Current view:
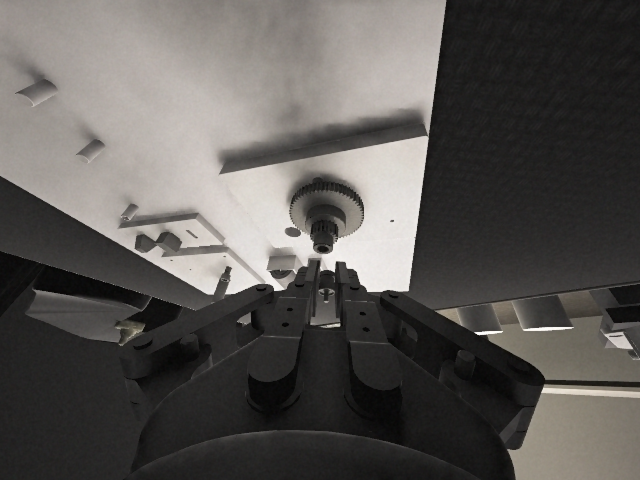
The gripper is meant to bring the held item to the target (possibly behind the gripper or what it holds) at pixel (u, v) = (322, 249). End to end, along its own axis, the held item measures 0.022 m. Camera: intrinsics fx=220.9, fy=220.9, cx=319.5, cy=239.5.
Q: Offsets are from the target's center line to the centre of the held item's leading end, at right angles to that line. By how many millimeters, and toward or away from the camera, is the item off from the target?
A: 9 mm away from the camera.
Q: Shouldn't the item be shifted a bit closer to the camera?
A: Yes
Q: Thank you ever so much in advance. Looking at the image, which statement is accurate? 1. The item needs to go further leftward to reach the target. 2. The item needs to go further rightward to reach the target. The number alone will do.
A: 1
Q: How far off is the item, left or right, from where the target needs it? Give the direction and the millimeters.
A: 5 mm right
